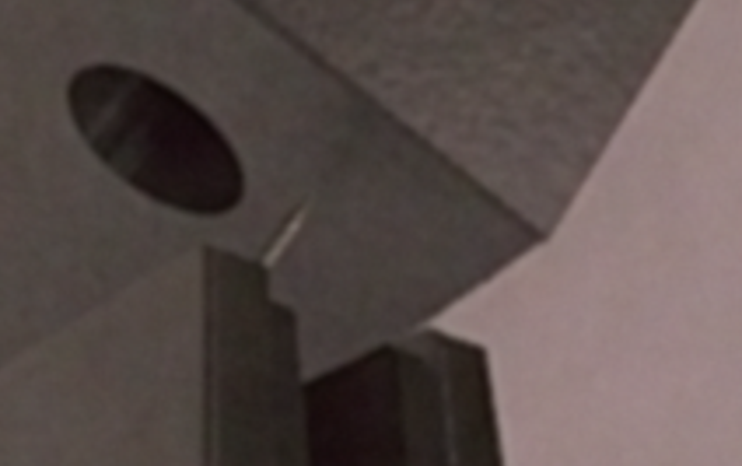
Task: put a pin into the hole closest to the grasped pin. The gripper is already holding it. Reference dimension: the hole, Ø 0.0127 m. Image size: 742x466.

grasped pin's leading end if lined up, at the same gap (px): x=151, y=146
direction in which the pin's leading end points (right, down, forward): [0.55, -0.70, 0.45]
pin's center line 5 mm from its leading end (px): x=267, y=256
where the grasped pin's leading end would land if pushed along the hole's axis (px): x=317, y=187
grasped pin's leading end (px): x=313, y=193
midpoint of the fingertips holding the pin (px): x=201, y=399
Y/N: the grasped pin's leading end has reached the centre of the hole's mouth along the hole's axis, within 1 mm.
yes
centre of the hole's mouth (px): x=154, y=141
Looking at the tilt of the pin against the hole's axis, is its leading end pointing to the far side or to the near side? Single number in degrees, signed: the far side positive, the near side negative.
-4
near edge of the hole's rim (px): x=184, y=95
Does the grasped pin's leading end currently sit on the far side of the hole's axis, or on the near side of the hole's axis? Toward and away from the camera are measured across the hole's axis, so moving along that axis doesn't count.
near side
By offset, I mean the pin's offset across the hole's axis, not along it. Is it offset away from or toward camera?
Toward
